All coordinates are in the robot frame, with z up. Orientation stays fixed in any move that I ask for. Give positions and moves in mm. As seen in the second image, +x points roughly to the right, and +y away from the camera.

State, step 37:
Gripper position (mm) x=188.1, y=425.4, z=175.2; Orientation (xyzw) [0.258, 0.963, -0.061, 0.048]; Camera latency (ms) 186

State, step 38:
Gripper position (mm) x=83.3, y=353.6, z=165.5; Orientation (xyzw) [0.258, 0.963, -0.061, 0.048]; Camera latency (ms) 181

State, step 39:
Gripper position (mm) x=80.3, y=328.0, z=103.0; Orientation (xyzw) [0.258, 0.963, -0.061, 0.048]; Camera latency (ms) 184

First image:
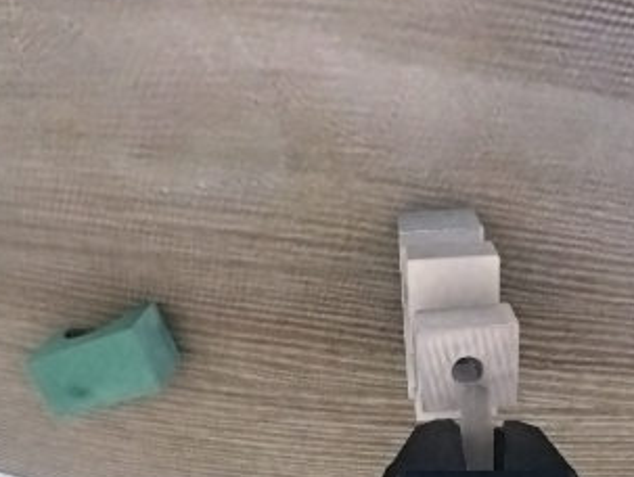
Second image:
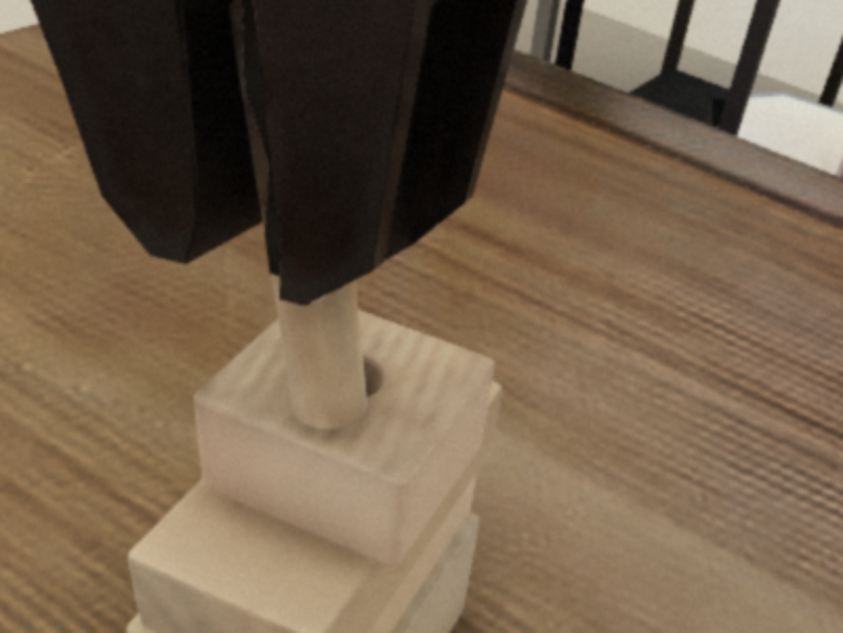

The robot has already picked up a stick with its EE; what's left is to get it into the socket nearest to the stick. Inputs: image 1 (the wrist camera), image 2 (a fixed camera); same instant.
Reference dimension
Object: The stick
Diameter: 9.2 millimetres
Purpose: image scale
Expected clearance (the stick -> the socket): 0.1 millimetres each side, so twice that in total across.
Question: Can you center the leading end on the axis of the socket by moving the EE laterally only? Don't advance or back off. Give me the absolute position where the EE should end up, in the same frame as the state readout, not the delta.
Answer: x=82.4, y=336.5, z=103.0
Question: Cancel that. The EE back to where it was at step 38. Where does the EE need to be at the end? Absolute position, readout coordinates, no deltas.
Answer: x=83.3, y=353.6, z=165.5
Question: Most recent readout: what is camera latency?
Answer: 184 ms
